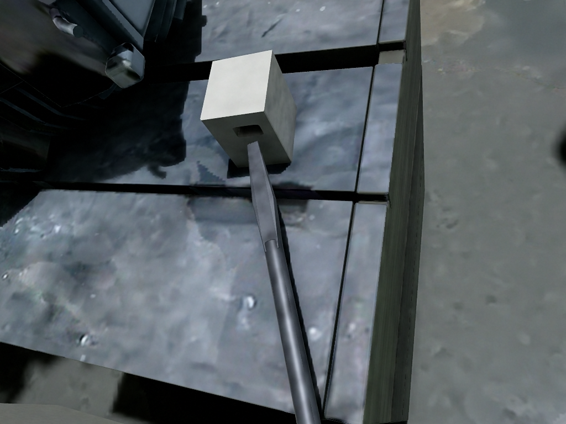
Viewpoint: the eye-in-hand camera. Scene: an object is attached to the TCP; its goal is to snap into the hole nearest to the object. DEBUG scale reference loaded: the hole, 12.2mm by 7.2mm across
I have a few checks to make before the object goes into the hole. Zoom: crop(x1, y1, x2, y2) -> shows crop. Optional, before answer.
crop(210, 100, 310, 200)
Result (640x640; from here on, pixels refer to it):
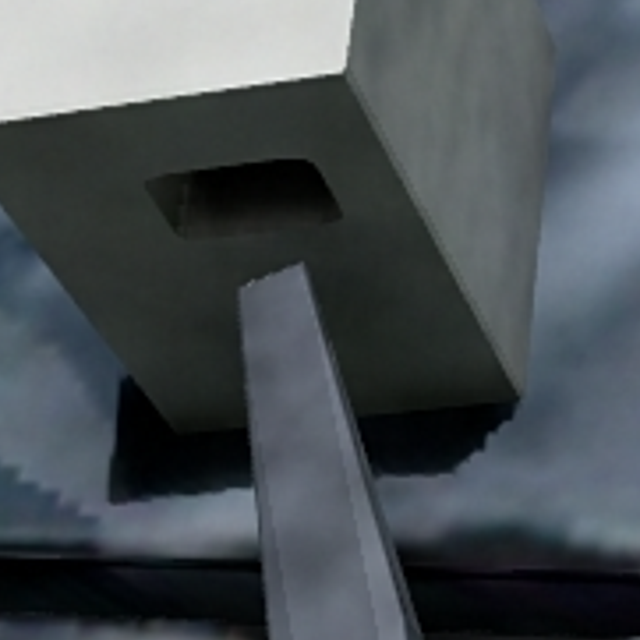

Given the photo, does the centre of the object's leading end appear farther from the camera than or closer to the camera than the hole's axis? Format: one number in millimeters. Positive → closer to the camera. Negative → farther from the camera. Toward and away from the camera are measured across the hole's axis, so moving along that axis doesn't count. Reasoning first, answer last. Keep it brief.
Leading end at [271, 277], hole at [243, 200]
Gap along the axis ≈ 4.2 mm
Pushed straight in, it lands at [278, 225]
Its miss has a component of 19.5 px farther from the camera
Scale that way ≈ 8.85 px/mm
Offset = 19.5 / 8.85 = 2.2 mm
So: -2.2

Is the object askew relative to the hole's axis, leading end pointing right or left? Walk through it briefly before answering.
Leading end at [271, 277]
20 mm back along its center line: [320, 519]
If it were straight, that would be at [233, 540]
The difference has a component of 82.2 px right
At about 15.98 px/mm, that's 82.2 / 15.98 = 5.1 mm
Its tail end leans asin(5.1 / 20) = 15° that way, so its leading end points left
So: left

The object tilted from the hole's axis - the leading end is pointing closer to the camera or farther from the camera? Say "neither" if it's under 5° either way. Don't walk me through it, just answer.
farther

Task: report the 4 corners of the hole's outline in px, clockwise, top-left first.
[137, 178], [309, 155], [348, 221], [181, 242]

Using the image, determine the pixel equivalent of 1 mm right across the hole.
15.2

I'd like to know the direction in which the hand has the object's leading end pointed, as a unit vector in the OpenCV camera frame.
[-0.19, -0.84, 0.50]

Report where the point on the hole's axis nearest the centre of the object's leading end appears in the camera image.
[235, 252]
